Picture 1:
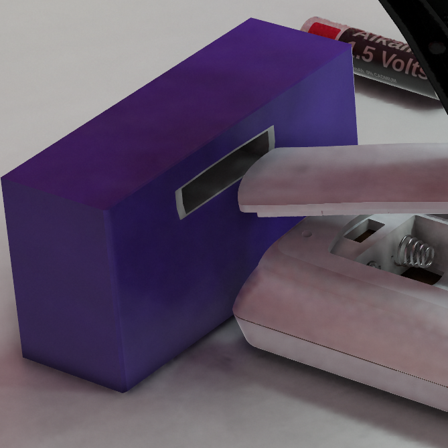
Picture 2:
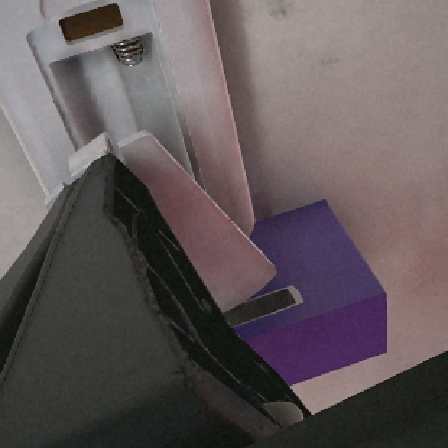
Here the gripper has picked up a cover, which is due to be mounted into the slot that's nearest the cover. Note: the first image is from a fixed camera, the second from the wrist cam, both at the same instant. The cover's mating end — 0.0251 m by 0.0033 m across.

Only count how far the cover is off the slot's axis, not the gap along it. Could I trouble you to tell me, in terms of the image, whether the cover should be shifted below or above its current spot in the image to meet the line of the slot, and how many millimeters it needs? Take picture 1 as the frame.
Above, 0.6 mm

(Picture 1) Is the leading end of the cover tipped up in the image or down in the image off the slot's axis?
down

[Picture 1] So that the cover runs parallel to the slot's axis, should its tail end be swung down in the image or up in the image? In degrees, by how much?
down, 16.6°

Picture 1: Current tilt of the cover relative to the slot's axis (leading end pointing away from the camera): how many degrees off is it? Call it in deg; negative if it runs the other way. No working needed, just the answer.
-13.9

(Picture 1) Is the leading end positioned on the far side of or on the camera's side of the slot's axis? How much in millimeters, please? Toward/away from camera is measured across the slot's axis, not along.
camera's side, 0.1 mm

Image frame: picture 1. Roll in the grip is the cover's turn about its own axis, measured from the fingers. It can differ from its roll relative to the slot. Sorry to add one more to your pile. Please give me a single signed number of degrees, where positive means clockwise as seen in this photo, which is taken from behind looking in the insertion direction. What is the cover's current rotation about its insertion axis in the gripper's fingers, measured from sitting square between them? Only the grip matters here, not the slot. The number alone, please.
-3.2

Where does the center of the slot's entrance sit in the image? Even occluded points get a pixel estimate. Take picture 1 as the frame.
[226, 171]

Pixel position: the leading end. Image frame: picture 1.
[245, 180]

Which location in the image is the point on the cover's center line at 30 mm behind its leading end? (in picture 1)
[389, 178]

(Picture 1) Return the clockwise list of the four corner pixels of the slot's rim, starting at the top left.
[181, 187], [267, 128], [270, 156], [184, 215]

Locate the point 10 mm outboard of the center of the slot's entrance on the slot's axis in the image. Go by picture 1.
[265, 183]

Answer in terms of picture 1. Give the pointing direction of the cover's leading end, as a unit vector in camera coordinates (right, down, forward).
[-0.92, 0.01, 0.40]

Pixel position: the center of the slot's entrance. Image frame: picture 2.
[243, 312]

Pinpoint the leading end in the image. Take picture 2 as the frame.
[241, 298]

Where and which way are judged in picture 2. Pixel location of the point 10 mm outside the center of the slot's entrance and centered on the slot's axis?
[237, 288]

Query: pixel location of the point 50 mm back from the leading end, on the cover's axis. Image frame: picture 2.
[128, 197]

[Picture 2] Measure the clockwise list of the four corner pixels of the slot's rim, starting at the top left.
[190, 320], [288, 287], [297, 304], [196, 338]

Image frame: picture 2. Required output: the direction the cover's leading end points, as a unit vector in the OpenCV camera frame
[0.48, 0.48, 0.73]

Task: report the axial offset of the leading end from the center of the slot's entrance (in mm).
5.1 mm

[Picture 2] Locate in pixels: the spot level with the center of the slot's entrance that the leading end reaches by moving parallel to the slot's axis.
[244, 311]

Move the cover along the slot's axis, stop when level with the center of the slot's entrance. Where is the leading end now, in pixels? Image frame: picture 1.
[225, 174]

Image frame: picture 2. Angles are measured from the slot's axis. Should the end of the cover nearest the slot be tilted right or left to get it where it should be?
left
